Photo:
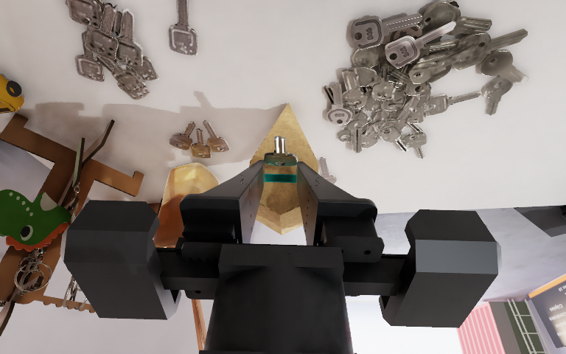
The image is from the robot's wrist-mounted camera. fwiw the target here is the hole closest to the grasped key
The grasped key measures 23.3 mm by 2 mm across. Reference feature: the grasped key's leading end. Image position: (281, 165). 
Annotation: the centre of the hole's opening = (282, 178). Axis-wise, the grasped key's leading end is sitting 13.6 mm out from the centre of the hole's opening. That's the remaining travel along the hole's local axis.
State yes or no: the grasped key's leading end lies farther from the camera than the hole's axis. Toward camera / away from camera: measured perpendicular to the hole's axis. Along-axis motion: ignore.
Yes
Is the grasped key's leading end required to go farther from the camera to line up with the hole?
No
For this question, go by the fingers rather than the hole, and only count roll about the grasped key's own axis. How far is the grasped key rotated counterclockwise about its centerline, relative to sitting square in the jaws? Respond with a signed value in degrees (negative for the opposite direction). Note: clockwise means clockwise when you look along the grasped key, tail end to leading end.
-1.6
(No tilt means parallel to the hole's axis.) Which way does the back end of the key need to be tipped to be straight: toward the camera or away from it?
The back end needs to be tipped away from the camera.
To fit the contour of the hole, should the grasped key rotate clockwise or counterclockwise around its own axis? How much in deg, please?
0.0°
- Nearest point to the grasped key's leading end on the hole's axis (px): (281, 167)
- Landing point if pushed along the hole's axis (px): (282, 175)
